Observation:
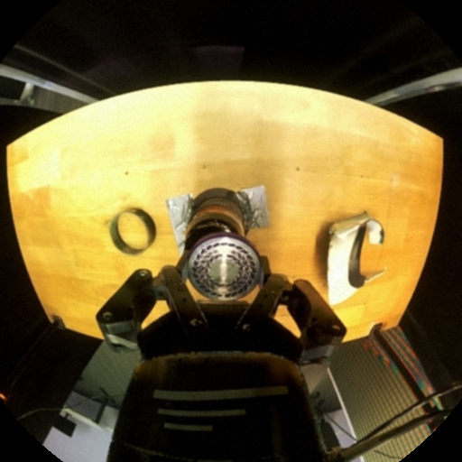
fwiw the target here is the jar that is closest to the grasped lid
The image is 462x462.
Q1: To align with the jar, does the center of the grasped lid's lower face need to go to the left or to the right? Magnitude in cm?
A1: Left, 1.3 cm
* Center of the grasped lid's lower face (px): (224, 267)
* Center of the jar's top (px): (212, 253)
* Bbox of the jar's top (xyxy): [183, 225, 241, 277]
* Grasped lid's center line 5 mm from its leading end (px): (224, 269)
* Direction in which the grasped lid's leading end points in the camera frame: [-0.01, -0.28, 0.96]
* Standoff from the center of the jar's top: 2.9 cm
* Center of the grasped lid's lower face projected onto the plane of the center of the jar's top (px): (224, 253)
